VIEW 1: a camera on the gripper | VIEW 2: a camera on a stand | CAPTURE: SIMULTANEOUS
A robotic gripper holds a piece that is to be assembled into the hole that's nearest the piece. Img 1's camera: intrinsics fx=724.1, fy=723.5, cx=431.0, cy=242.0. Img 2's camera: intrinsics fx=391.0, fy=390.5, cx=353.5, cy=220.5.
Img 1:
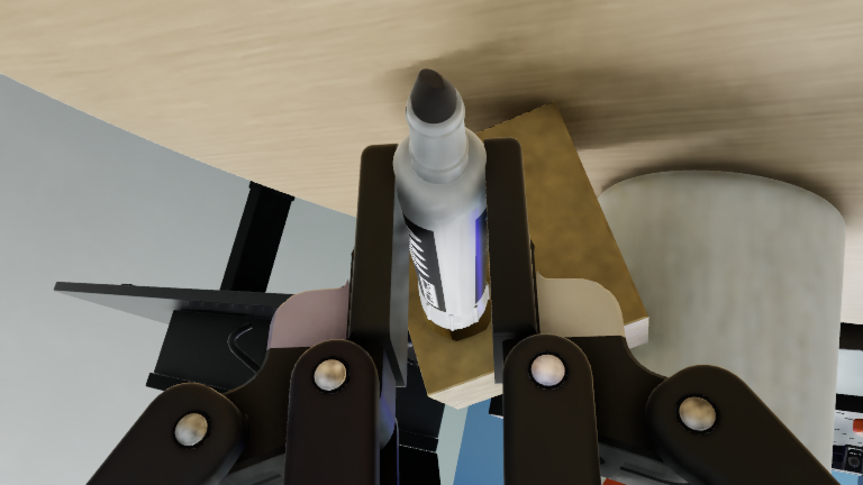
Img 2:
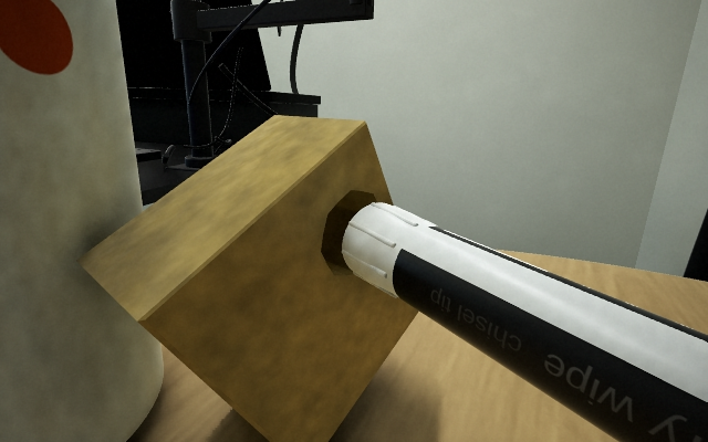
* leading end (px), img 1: x=454, y=296
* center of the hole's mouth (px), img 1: x=458, y=300
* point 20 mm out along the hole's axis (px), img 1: x=441, y=283
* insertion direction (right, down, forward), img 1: [0.27, 0.31, 0.91]
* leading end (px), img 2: x=372, y=238
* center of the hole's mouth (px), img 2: x=354, y=233
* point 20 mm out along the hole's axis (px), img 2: x=418, y=254
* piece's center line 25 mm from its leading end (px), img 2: x=448, y=278
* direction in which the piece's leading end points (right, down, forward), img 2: [-0.58, -0.29, 0.77]
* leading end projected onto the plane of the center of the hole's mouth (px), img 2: x=353, y=232
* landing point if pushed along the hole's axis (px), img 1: x=459, y=302

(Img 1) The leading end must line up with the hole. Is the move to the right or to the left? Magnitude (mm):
0.2 mm left

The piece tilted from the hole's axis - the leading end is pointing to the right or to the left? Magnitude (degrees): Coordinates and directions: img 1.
12.3 degrees left

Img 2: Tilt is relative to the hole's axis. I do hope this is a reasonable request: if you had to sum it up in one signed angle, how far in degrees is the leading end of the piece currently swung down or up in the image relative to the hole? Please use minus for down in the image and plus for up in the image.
+7.0°

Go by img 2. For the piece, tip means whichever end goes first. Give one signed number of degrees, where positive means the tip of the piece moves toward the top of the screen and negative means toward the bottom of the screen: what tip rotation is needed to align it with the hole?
-7.0
